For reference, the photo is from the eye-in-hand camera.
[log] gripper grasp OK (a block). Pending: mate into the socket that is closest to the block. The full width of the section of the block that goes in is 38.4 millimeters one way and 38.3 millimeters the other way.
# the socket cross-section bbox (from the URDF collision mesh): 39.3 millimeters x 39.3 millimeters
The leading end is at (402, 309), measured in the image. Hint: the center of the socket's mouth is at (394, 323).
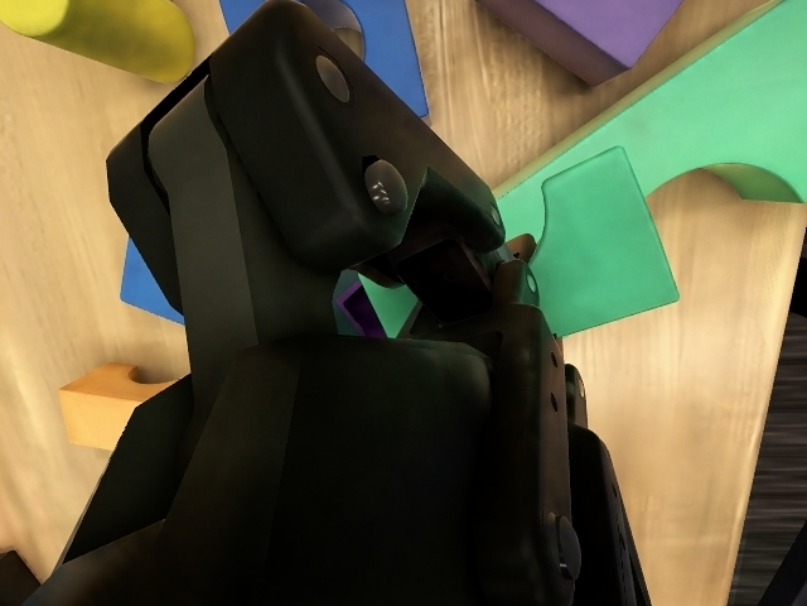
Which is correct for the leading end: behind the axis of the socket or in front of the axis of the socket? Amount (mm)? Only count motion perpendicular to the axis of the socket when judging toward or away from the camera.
In front, 13.6 mm
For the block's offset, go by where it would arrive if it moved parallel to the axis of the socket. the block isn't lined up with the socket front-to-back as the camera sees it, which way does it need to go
back, away from the camera
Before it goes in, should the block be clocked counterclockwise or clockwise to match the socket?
counterclockwise
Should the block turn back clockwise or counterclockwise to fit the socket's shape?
counterclockwise
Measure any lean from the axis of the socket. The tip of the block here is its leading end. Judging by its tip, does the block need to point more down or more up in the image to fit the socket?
down
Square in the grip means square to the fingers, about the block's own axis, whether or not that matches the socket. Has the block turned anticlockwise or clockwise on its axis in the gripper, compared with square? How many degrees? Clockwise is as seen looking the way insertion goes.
Clockwise, 10 deg
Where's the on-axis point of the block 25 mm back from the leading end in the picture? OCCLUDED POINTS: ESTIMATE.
(466, 284)
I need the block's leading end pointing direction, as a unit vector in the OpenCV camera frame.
[-0.83, 0.33, 0.45]
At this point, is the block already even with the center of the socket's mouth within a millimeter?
No
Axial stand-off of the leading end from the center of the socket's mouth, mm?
13.7 mm
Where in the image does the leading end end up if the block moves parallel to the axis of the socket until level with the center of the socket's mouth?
(374, 327)
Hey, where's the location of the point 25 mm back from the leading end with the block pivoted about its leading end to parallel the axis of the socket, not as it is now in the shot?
(460, 273)
